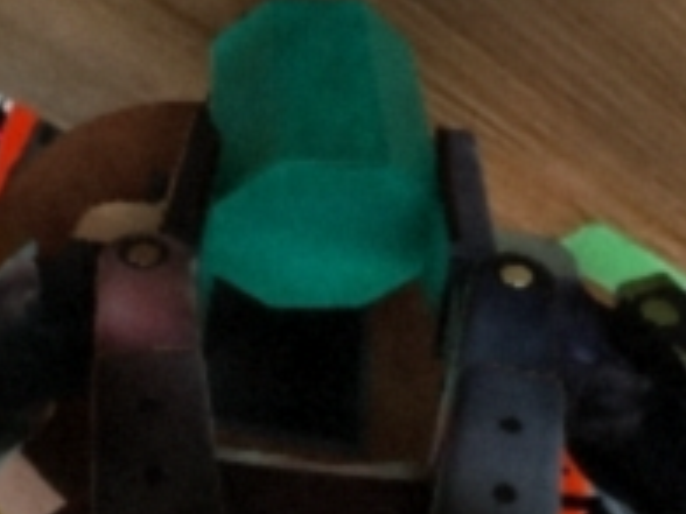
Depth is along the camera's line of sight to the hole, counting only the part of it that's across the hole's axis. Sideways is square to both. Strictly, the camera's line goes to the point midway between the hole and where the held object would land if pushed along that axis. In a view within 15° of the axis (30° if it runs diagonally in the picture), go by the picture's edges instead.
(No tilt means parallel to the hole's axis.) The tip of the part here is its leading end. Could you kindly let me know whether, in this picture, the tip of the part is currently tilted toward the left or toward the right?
The tip is tilted toward the right.

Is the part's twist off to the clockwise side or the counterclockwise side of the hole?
counterclockwise

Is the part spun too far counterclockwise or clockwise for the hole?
Counterclockwise

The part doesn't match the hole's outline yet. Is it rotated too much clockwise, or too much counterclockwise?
It's rotated too much counterclockwise.

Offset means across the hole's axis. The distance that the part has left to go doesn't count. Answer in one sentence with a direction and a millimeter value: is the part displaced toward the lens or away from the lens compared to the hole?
It is displaced 21.5 mm away from the lens.
